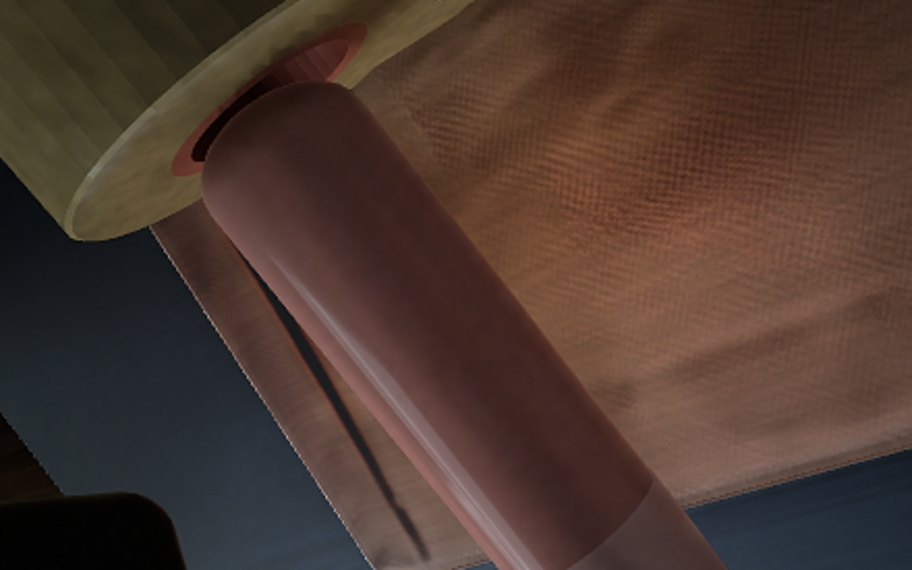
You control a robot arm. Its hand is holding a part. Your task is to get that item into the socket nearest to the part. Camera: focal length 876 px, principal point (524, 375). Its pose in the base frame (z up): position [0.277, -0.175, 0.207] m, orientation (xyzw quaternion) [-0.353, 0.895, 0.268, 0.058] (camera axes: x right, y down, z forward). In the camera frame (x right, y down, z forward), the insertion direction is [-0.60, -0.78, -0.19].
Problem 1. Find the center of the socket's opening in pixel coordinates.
(271, 102)
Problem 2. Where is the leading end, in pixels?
(252, 113)
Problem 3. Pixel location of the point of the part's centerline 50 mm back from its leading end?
(456, 370)
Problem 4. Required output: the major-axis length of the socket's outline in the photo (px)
195 px
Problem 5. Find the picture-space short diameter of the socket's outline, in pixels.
44 px
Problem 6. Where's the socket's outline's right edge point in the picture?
(348, 43)
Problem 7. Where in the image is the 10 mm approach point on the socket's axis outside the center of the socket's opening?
(312, 153)
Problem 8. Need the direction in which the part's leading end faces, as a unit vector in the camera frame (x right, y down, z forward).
[-0.61, -0.78, -0.11]
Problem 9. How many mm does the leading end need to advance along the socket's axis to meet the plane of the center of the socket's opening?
1.2 mm
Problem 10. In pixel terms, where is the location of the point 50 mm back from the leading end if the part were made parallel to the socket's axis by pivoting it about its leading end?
(455, 368)
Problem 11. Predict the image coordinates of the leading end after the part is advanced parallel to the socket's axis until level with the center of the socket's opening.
(247, 106)
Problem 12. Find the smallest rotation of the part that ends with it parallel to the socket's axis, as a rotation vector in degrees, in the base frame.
[-1, -4, -3]
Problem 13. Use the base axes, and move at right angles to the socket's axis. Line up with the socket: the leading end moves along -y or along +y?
+y
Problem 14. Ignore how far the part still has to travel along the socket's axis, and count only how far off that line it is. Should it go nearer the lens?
No
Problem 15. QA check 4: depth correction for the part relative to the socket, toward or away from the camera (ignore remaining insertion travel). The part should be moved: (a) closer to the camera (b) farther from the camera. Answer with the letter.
b
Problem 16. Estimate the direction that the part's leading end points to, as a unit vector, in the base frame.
[0.98, -0.16, -0.07]
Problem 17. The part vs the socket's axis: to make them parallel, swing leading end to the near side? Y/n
Yes
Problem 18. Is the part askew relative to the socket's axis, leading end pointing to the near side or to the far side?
Far side
